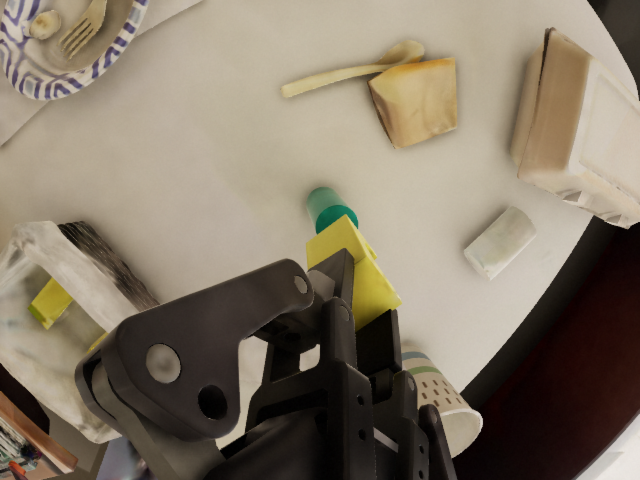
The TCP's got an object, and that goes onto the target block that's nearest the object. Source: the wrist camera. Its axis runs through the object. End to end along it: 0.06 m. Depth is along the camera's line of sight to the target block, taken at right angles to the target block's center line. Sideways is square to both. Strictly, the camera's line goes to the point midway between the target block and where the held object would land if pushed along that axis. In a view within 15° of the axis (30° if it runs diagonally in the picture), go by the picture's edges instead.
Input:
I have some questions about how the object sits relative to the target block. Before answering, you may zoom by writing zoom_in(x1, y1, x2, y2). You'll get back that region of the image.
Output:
zoom_in(260, 210, 420, 370)
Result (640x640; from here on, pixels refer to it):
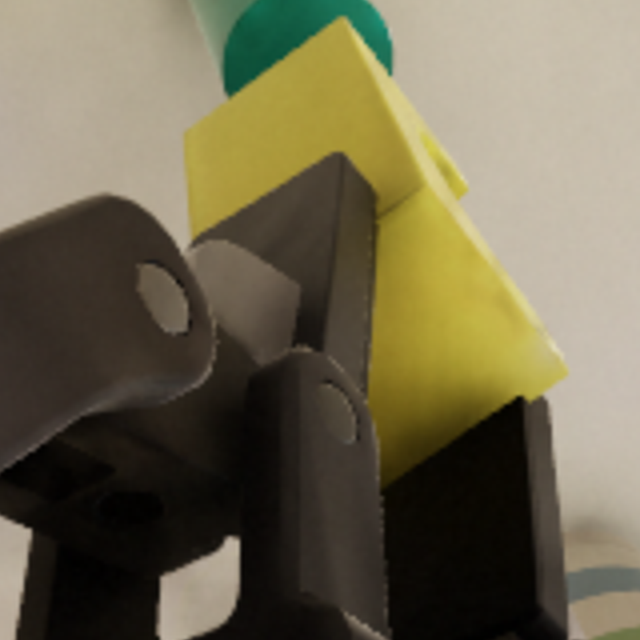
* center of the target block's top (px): (309, 66)
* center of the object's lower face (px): (320, 149)
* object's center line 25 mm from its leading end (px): (344, 221)
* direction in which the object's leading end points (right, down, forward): [-0.07, -0.35, 0.93]
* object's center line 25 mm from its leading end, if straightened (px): (356, 218)
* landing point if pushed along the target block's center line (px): (295, 101)
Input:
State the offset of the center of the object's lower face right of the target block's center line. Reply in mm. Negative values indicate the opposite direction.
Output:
-4.7
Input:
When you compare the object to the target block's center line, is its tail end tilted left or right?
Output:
left
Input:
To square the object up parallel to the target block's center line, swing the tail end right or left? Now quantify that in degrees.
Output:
4° right
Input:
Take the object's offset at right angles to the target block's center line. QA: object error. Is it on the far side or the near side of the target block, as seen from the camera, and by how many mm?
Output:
Far side, 4.2 mm
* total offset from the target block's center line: 6.3 mm
